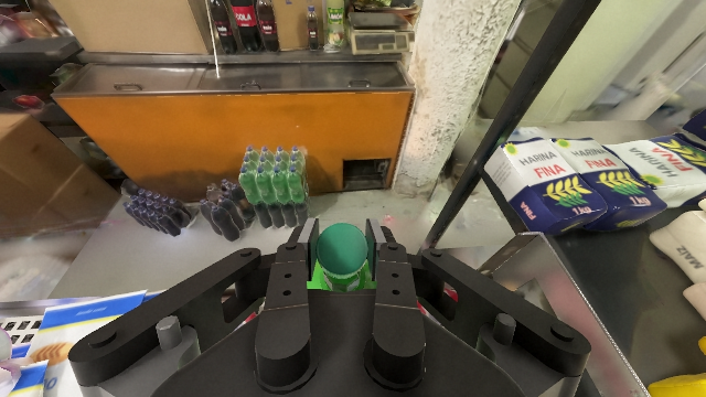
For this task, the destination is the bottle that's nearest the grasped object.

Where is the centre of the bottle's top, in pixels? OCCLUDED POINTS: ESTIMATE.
(342, 267)

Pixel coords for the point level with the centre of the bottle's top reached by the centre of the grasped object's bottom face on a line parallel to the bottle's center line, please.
(342, 262)

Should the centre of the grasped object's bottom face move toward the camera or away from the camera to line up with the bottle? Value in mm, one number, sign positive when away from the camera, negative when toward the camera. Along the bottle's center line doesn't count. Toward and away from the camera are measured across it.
-3.7

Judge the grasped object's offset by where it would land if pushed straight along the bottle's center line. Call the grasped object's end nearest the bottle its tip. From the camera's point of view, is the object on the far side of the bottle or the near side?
The far side

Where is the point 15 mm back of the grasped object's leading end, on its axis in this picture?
(342, 247)

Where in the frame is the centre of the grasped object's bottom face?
(342, 252)

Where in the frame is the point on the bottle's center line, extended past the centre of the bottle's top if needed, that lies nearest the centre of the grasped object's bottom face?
(343, 258)

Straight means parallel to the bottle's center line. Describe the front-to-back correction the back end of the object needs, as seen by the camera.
Leaning away from the camera

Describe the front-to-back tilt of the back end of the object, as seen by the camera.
Leaning toward the camera
